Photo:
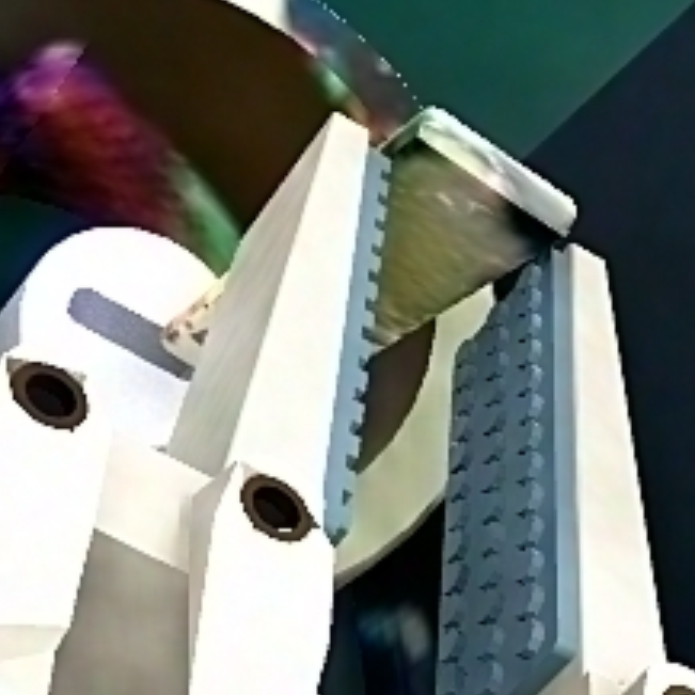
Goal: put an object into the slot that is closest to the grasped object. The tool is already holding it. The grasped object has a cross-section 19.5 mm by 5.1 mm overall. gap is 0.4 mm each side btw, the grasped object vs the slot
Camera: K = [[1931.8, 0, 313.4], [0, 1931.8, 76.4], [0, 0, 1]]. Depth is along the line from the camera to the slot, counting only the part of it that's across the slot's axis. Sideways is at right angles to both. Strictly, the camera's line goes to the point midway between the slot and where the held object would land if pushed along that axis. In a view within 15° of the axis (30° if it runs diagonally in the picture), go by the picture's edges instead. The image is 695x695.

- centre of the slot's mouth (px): [136, 333]
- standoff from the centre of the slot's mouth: 2.9 mm
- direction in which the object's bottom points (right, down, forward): [-0.39, 0.38, 0.84]
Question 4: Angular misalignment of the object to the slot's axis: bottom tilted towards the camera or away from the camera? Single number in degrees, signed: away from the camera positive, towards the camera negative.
9
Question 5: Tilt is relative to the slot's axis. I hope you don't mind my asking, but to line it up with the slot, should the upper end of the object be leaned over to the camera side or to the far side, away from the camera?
Far side
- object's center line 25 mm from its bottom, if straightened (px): [299, 291]
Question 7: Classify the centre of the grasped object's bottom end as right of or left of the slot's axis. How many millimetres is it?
11.6 mm right
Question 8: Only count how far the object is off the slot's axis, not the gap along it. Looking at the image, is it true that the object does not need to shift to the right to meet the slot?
Yes
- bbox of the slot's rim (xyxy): [67, 286, 203, 380]
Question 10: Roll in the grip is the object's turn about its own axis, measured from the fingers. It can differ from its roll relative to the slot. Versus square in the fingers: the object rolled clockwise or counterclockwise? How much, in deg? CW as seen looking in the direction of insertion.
7 deg clockwise
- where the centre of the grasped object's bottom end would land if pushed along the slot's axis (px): [211, 378]
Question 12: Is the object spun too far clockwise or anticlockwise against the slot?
clockwise
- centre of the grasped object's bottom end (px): [219, 369]
